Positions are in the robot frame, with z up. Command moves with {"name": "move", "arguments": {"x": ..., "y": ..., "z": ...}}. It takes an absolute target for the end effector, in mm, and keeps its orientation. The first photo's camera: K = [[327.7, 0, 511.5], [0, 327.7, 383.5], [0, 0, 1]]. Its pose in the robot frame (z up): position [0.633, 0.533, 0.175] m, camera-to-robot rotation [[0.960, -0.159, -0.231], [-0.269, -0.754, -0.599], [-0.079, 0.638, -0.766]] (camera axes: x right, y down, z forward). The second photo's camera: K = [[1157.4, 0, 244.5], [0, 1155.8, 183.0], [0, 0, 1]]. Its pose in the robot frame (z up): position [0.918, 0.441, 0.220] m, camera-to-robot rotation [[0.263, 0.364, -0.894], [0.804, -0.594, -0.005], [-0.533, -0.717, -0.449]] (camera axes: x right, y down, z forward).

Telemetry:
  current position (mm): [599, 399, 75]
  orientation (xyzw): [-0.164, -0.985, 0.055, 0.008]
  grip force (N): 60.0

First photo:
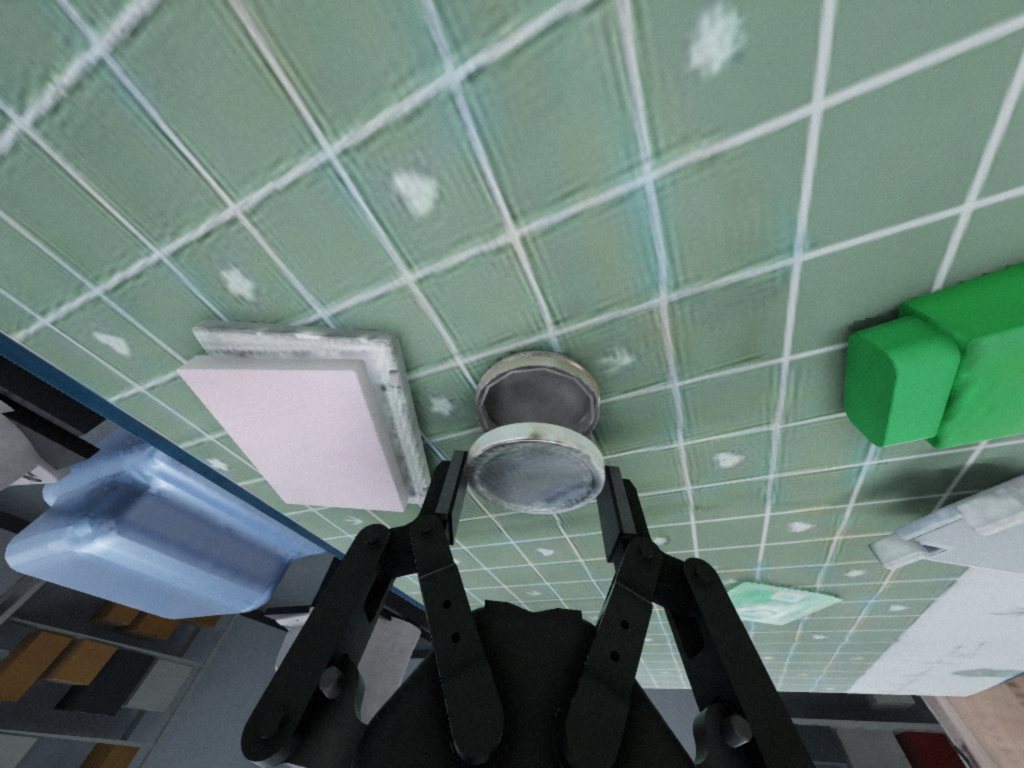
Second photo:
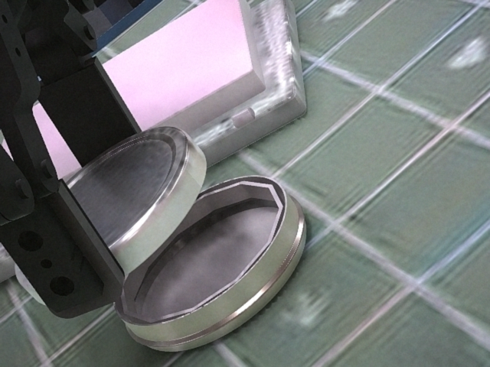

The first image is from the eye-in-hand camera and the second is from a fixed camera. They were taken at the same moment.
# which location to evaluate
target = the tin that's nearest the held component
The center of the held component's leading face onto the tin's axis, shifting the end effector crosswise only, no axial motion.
{"name": "move", "arguments": {"x": 603, "y": 414, "z": 75}}

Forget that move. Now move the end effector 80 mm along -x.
{"name": "move", "arguments": {"x": 519, "y": 399, "z": 75}}
